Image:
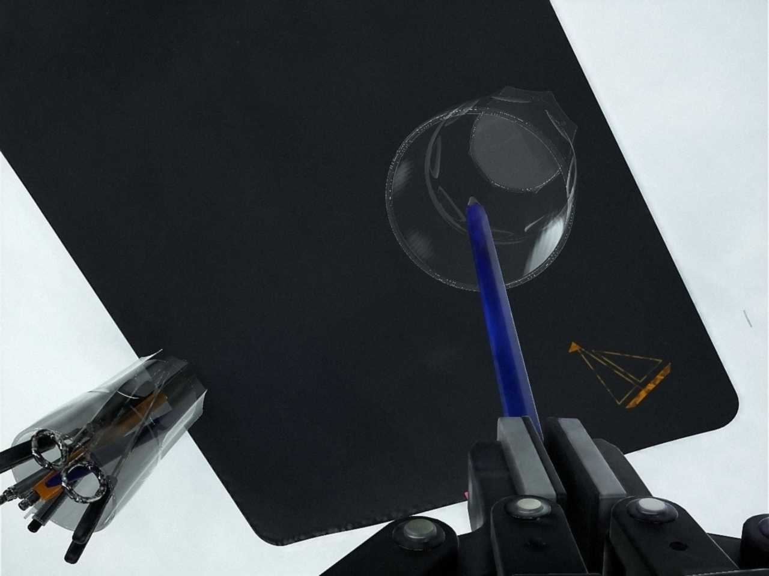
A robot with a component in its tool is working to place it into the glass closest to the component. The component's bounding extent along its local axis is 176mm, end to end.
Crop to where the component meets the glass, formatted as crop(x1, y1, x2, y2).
crop(290, 0, 640, 350)
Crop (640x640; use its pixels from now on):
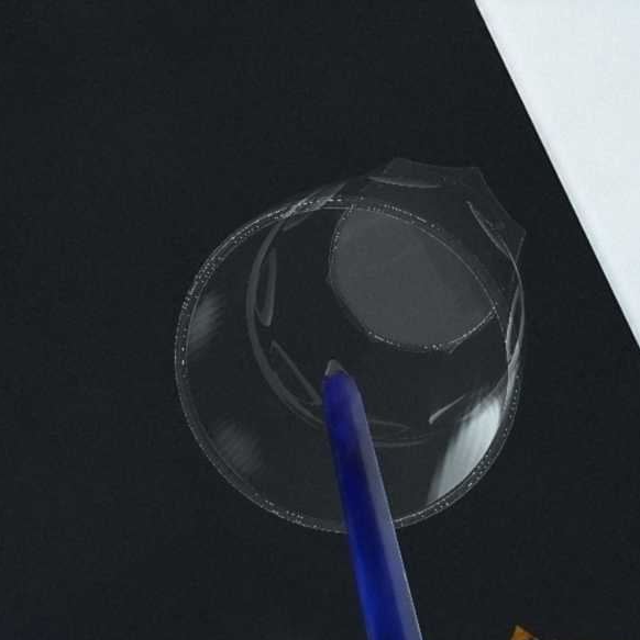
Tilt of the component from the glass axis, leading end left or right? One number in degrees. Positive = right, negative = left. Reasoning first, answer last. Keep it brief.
Leading end at (331, 357)
50 mm back along its center line: (354, 460)
If it were straight, that would be at (274, 431)
The difference has a component of 78.4 px right
At about 5.26 px/mm, that's 78.4 / 5.26 = 14.9 mm
Its tail end leans asin(14.9 / 50) = 17° that way, so its leading end points left
Answer: -17
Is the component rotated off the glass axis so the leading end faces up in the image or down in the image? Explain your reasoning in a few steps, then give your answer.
Leading end at (331, 357)
50 mm back along its center line: (354, 460)
If it were straight, that would be at (274, 431)
The difference has a component of 24.9 px down in the image
At about 5.0 px/mm, that's 24.9 / 5.0 = 5.0 mm
Its tail end leans asin(5.0 / 50) = 6° that way, so its leading end points up in the image
Answer: up
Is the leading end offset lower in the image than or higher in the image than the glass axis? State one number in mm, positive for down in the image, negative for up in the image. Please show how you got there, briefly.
Leading end at (331, 357), glass at (340, 373)
Gap along the axis ≈ 4.2 mm
Pushed straight in, it lands at (335, 351)
Its miss has a component of 21.2 px up in the image
Scale that way ≈ 4.33 px/mm
Offset = 21.2 / 4.33 = 4.9 mm
Answer: -4.9
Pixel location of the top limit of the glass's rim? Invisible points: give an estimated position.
(348, 207)
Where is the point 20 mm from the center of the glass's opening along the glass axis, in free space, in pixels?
(320, 401)
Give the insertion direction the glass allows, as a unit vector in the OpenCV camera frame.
[0.31, -0.39, 0.87]
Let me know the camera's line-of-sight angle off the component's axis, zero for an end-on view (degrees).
23 degrees
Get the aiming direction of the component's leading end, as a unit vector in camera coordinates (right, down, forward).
[0.01, -0.50, 0.87]
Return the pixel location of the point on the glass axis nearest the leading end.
(336, 379)
